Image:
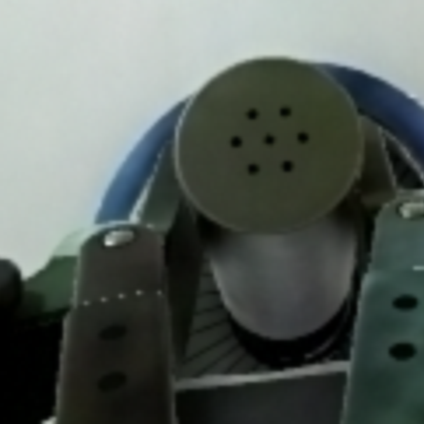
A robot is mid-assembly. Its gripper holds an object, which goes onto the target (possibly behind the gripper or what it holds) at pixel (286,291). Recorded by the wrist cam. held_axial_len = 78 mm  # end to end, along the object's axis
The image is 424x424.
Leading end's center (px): (285, 267)
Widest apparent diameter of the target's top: 135 px
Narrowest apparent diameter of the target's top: 120 px
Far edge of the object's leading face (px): (227, 237)
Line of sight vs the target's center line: 16°
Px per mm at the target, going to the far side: 4.1
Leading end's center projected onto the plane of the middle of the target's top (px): (290, 270)
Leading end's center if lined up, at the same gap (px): (281, 289)
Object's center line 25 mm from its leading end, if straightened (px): (256, 252)
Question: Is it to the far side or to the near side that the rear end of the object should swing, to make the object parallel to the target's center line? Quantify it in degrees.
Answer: Far side, 8°
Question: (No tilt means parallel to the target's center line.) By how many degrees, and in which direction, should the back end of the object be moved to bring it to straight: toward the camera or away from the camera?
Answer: 8°, away from the camera
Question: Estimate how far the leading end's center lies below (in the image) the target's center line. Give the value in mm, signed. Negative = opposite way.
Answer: -4.7
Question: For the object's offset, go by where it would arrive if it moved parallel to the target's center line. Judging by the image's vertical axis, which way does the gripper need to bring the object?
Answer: Down
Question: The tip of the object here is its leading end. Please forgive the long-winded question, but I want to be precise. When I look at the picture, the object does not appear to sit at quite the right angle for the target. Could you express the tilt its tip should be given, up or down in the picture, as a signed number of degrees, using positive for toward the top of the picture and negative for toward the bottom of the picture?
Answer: +12°
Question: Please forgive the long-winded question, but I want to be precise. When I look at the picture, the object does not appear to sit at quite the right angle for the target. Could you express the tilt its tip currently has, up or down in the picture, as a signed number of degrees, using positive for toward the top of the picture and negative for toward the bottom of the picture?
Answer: -12°
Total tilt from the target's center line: 14°
